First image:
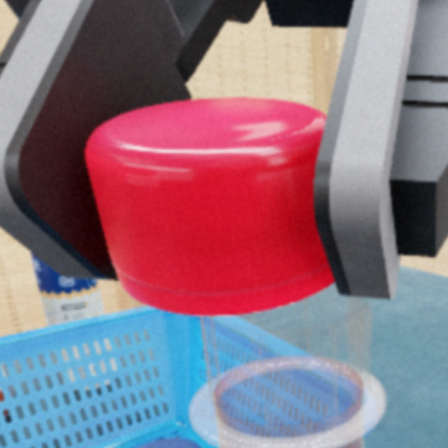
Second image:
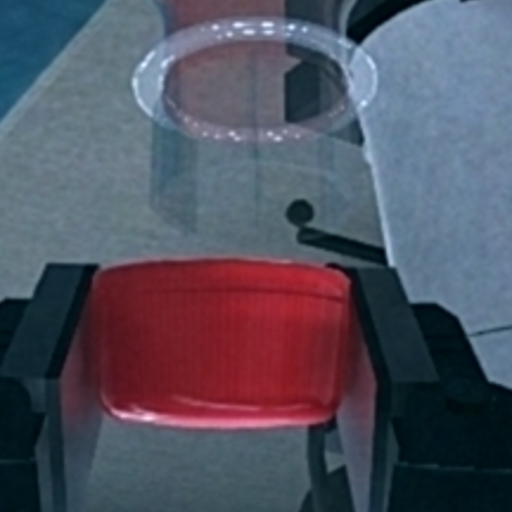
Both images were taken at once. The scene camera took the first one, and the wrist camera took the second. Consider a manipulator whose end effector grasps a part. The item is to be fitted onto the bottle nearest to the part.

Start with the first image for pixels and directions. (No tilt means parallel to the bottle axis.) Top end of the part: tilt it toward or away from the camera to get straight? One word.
away
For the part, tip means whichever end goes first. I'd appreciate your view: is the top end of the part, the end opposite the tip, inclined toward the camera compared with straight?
Yes
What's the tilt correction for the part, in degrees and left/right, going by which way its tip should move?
5° left
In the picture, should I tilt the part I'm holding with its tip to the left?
Yes
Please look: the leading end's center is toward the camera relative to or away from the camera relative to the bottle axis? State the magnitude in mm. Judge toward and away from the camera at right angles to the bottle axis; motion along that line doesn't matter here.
2.2 mm toward
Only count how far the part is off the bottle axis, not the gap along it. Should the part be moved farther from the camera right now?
Yes
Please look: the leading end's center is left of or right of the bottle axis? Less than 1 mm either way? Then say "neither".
left
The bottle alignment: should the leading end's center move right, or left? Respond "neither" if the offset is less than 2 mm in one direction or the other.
right
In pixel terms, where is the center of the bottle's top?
(285, 301)
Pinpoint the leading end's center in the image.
(243, 255)
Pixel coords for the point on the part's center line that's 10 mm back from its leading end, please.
(228, 184)
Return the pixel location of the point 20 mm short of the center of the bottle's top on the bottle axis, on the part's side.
(277, 162)
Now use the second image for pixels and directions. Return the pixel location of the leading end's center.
(221, 278)
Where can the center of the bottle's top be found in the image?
(256, 207)
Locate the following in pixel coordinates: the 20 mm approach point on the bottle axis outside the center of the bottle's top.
(258, 361)
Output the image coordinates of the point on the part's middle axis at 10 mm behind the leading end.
(220, 358)
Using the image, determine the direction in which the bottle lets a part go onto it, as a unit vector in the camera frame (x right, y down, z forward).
[-0.01, -0.87, 0.49]
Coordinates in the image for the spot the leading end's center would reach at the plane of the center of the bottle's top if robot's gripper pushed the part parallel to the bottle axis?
(221, 220)
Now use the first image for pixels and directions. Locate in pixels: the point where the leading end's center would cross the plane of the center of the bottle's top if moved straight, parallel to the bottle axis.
(247, 308)
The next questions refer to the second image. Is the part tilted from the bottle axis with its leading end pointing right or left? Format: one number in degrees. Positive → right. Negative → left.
+1
